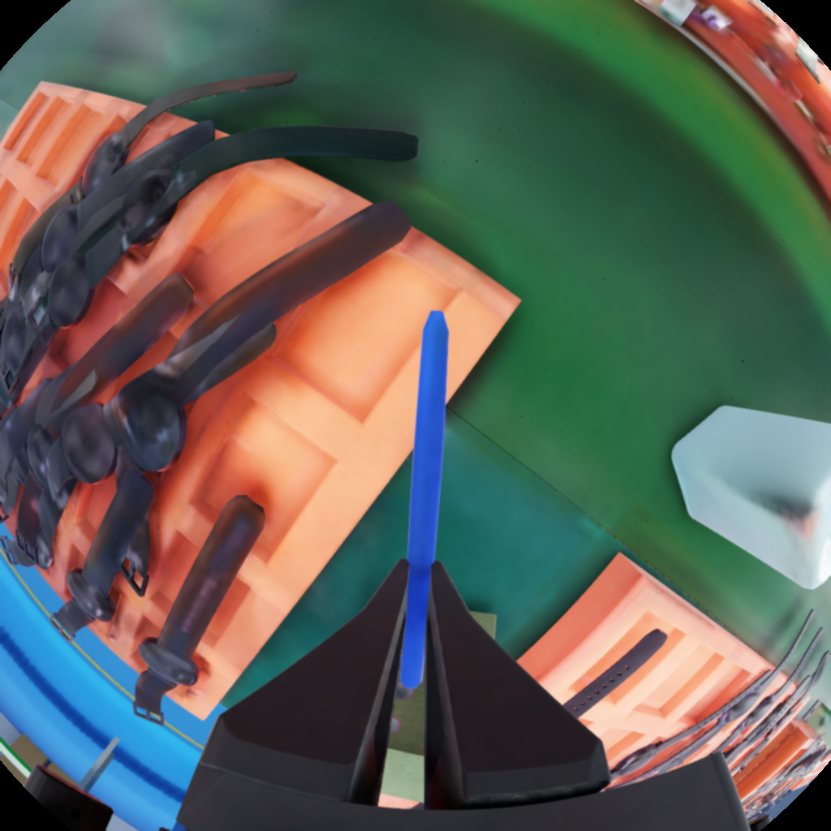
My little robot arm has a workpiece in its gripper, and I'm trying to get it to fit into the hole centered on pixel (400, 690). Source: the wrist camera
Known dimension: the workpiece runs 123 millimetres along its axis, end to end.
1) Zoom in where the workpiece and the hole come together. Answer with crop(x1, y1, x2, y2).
crop(350, 640, 490, 780)
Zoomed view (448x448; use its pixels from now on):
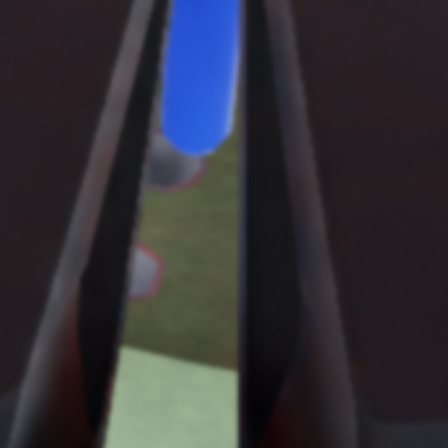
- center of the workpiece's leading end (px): (194, 138)
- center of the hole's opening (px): (163, 160)
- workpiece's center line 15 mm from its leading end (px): (201, 52)
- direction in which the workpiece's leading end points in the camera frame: [-0.06, 0.99, 0.15]
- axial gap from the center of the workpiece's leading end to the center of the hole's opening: 15 mm
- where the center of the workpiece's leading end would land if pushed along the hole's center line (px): (186, 215)
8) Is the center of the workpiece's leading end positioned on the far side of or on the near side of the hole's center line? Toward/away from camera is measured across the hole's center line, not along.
near side
